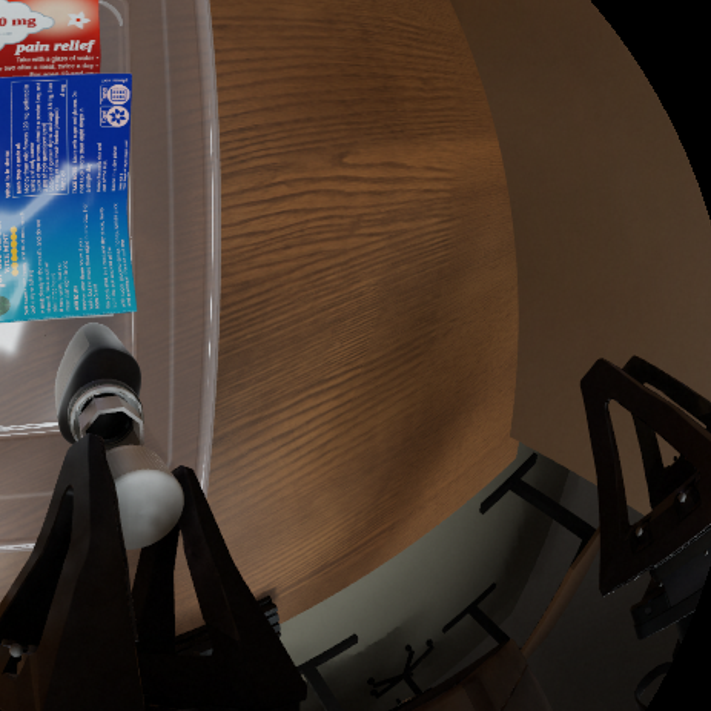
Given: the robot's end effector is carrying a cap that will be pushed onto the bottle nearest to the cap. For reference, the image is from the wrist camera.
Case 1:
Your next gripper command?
Swing the cap's rear end 6° left and 2° toward the camera, pivoting on its leading end. Shift the cap 2.4 mm right and 5.8 mm toward the camera. Then push it straight on.
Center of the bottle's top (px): (113, 437)
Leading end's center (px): (123, 485)
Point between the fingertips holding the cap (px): (135, 463)
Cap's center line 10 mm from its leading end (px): (133, 502)
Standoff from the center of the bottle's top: 23.5 mm
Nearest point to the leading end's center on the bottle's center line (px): (125, 468)
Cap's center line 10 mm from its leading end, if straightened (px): (130, 503)
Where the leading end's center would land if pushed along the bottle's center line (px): (112, 452)
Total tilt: 7°
